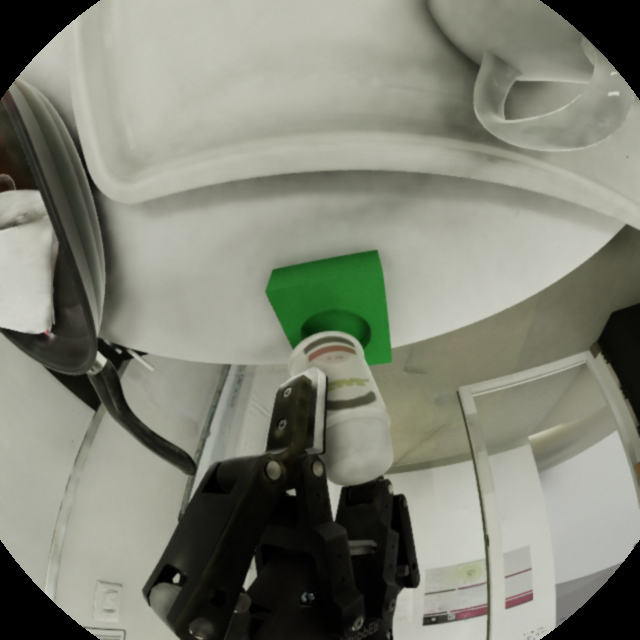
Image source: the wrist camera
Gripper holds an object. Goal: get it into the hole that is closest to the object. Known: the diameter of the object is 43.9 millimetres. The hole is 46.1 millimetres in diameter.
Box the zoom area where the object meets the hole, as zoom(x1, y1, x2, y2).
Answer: zoom(200, 230, 480, 510)
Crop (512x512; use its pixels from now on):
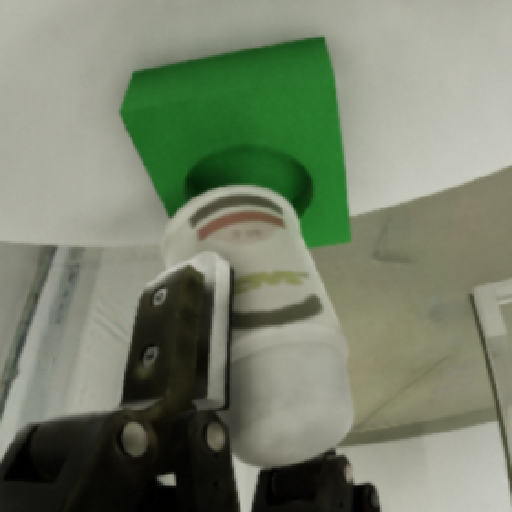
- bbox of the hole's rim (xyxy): [183, 145, 313, 234]
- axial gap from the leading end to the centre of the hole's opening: 24.1 mm
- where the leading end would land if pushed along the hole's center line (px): (233, 184)
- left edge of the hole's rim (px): (183, 192)
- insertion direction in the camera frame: [0.05, -0.69, 0.72]
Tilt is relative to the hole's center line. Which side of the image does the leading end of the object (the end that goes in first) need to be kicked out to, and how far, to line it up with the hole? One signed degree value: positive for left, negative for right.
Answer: -14°
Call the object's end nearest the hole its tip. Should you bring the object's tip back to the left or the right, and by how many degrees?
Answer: The right, 14°
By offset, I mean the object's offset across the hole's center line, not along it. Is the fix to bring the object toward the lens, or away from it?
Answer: Away from the lens, 4.4 mm.
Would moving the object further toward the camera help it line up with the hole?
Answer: No
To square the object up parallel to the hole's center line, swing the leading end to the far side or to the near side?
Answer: near side
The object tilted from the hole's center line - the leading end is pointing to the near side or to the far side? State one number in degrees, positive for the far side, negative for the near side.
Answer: 10
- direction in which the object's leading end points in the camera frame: [-0.19, -0.54, 0.82]
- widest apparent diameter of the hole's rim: 130 px
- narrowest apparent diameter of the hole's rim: 89 px
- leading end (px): (230, 239)
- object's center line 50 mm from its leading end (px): (273, 372)
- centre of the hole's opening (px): (248, 194)
